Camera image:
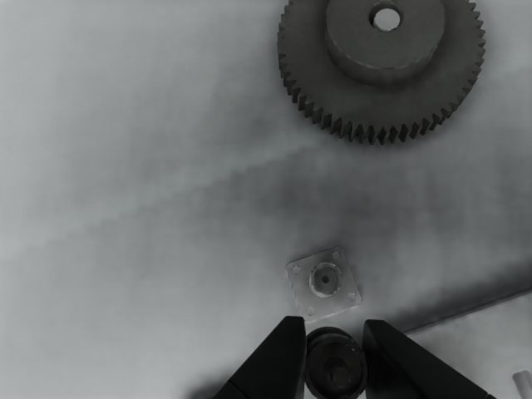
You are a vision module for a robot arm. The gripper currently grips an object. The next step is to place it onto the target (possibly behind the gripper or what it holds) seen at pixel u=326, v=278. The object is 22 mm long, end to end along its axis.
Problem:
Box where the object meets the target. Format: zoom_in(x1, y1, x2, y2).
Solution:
zoom_in(230, 149, 480, 399)
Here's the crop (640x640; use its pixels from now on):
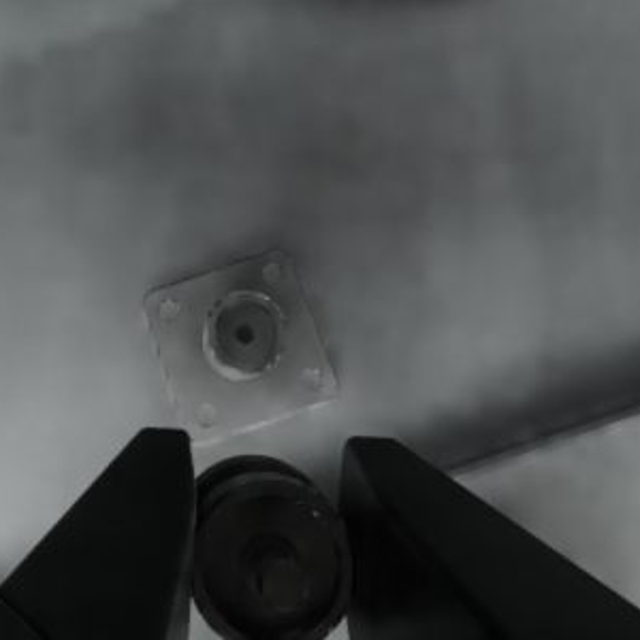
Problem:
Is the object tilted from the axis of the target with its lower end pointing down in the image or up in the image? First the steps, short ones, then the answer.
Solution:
Lower end at (252, 536)
20 mm back along its center line: (279, 580)
If it were straight, that would be at (267, 553)
The difference has a component of 26.5 px down in the image
At about 13.99 px/mm, that's 26.5 / 13.99 = 1.9 mm
Its top leans asin(1.9 / 20) = 5° that way, so its lower end points up in the image
Final answer: up
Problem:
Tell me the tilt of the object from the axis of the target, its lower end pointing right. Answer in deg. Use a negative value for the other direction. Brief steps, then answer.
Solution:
Lower end at (252, 536)
20 mm back along its center line: (279, 580)
If it were straight, that would be at (267, 553)
The difference has a component of 11.9 px right
At about 13.38 px/mm, that's 11.9 / 13.38 = 0.9 mm
Its top leans asin(0.9 / 20) = 3° that way, so its lower end points left
Final answer: -3
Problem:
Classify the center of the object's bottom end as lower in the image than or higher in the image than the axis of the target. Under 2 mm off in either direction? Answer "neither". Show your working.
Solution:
Lower end at (252, 536), target at (246, 331)
Gap along the axis ≈ 6.9 mm
Pushed straight on, it lands at (249, 532)
Its miss has a component of 200.5 px down in the image
Scale that way ≈ 10.45 px/mm
Offset = 200.5 / 10.45 = 19.2 mm
Final answer: lower
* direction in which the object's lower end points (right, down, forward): [0.03, 0.16, 0.99]
